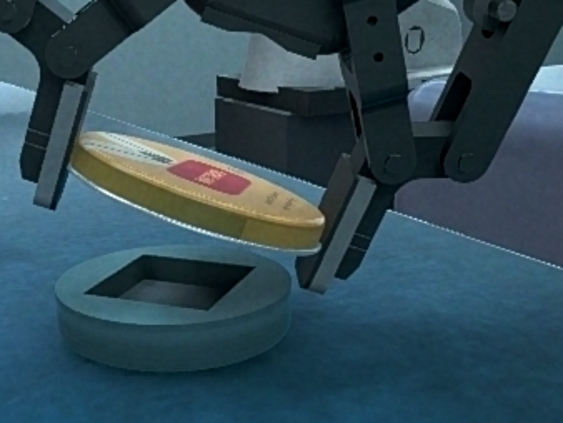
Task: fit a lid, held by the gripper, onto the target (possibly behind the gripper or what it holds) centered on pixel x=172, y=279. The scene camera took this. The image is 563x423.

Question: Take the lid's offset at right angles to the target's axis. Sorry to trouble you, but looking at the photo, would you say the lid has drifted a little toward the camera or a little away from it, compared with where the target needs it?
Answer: toward
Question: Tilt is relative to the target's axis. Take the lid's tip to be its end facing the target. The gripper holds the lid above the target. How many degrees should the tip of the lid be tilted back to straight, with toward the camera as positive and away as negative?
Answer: -3°
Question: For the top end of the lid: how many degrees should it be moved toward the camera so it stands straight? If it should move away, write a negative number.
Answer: +3°
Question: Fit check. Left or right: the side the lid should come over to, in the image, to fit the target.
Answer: Left
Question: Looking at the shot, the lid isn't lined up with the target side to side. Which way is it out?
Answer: Right
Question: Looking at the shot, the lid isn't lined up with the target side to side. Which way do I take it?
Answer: Left
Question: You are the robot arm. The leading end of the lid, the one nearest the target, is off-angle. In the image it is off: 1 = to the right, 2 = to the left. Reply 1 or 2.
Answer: 2
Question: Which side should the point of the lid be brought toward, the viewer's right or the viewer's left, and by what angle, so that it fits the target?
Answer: The viewer's right, 20°
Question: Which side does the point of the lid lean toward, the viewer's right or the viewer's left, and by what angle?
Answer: The viewer's left, 20°
